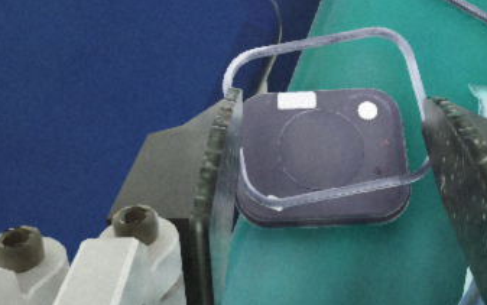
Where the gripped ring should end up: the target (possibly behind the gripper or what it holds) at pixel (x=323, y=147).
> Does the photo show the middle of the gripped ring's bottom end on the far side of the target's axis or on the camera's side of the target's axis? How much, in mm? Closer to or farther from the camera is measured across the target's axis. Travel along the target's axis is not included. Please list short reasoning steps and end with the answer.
Leading end at (327, 115), target at (323, 147)
Gap along the axis ≈ 12.1 mm
Pushed straight on, it lands at (325, 135)
Its miss has a component of 11.9 px away from the camera
Scale that way ≈ 3.9 px/mm
Offset = 11.9 / 3.9 = 3.1 mm
Final answer: Far side, 3.1 mm
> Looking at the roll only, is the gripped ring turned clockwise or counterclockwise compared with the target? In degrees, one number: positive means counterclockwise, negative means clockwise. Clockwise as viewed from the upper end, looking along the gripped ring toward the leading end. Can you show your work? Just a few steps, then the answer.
Across its leading end, its midline runs from (231, 133) to (423, 96)
Matched to the target, that would run from (230, 116) to (426, 114)
So it's rolled about 11° counterclockwise
Final answer: 11
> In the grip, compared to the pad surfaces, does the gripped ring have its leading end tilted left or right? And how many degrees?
Unclear from this view: probably between 8° left and 22° right. A closer look or another angle would help.
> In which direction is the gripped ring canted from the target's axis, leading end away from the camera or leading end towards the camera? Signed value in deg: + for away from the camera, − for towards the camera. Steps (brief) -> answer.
If it were straight, the gripped ring would be seen about 24° from end-on
It's seen about 18° from end-on
Its upper end leans 24 - 18 = 6° towards the camera, so its leading end points away from the camera
Final answer: 6
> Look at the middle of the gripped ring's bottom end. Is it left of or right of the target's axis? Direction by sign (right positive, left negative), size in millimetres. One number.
0.2
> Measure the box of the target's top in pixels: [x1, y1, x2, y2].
[243, 89, 407, 210]
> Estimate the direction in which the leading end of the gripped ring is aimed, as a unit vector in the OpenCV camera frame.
[0.03, 0.30, 0.95]
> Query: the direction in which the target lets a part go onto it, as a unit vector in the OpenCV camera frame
[0.04, 0.41, 0.91]
